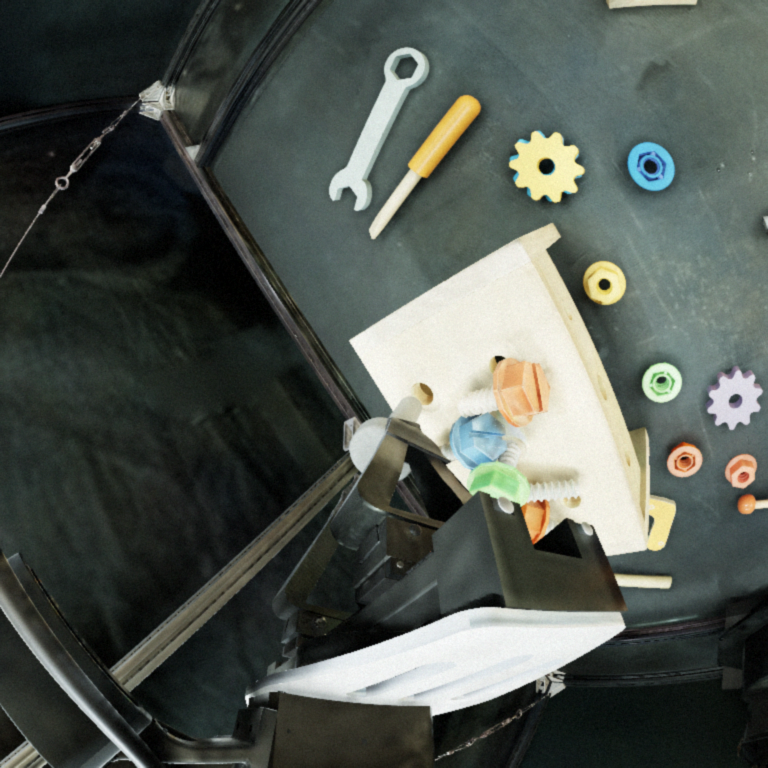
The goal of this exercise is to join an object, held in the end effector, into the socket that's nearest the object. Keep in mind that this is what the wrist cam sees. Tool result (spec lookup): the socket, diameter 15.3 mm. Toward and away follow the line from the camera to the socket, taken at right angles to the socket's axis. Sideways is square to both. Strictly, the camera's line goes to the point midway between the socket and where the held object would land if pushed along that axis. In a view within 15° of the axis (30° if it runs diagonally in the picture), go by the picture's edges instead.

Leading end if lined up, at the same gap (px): (413, 402)
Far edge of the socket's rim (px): (415, 400)
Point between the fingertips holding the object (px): (380, 449)

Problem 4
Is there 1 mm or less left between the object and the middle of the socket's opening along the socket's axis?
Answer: No

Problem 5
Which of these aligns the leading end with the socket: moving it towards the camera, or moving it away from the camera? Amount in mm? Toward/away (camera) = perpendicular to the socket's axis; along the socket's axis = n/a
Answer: 3.9 mm towards

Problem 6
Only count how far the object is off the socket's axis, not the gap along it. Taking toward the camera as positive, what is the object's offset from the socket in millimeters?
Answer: -3.9 mm
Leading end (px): (411, 406)
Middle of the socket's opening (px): (422, 394)
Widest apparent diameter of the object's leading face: 24 px
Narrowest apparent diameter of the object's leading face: 20 px
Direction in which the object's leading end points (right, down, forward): [0.33, -0.38, 0.86]
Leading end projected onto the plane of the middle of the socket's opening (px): (419, 398)

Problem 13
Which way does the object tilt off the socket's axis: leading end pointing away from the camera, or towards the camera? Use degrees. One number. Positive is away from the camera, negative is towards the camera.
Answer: 12.6

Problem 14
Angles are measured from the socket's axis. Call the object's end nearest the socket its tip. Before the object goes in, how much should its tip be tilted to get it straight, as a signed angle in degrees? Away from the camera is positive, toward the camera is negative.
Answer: -12.6°
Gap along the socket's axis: 10.7 mm
